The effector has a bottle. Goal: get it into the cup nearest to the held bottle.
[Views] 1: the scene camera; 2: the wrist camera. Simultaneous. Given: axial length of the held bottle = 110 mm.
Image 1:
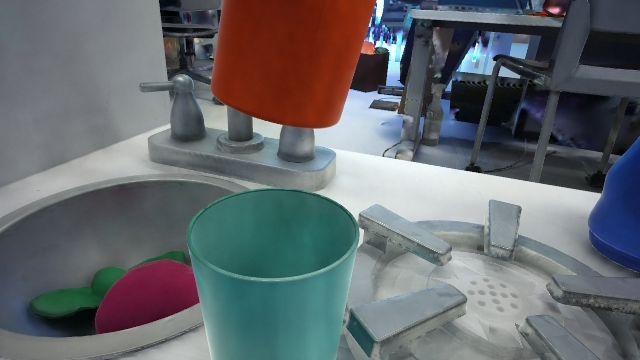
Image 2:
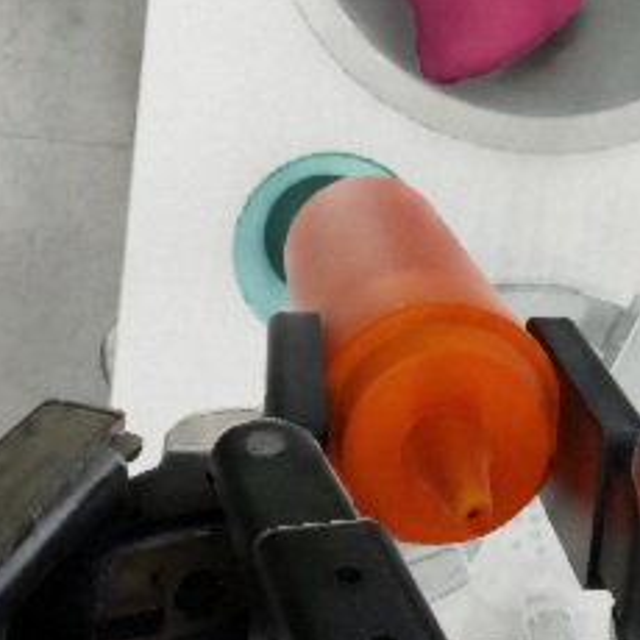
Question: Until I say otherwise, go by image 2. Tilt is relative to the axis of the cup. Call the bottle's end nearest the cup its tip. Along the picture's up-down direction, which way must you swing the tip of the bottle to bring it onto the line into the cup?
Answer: Downward

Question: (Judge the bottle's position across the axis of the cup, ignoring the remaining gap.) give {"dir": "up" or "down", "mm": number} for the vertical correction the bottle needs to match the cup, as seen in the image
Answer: {"dir": "down", "mm": 1.9}

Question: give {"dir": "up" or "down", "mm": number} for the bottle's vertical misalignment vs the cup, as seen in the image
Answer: {"dir": "up", "mm": 1.9}

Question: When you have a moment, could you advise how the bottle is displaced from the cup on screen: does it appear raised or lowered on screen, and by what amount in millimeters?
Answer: Raised, 1.9 mm

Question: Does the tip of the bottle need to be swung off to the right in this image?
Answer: Yes.

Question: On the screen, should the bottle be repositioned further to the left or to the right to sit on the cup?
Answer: It should be repositioned further to the left.
